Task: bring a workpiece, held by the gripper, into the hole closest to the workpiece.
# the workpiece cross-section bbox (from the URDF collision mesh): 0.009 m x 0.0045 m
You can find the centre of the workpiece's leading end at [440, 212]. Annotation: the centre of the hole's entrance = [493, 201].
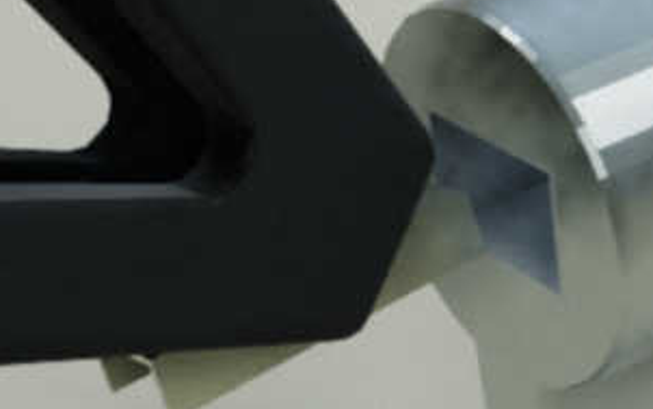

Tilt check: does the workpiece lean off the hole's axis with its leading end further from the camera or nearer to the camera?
Nearer
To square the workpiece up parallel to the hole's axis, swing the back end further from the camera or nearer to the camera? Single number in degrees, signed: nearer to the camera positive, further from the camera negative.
+2.4
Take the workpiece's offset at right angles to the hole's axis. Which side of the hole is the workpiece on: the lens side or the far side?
the far side
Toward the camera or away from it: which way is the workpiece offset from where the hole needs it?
Away
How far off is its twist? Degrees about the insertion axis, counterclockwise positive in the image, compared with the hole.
+10.7
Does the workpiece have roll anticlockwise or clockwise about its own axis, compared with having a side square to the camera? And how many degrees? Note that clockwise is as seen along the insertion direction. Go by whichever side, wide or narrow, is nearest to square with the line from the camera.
23.4° clockwise
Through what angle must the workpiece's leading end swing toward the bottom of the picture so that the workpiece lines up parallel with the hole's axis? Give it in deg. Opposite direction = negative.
+4.6
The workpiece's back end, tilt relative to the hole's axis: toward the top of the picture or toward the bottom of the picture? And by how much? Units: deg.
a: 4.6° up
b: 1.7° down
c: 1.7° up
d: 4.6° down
d
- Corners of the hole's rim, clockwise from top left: [428, 110], [548, 173], [560, 293], [443, 226]
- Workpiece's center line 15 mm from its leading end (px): [259, 307]
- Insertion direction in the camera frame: [0.74, -0.36, 0.56]
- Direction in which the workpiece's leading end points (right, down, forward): [0.73, -0.44, 0.52]
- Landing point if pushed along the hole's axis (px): [461, 203]
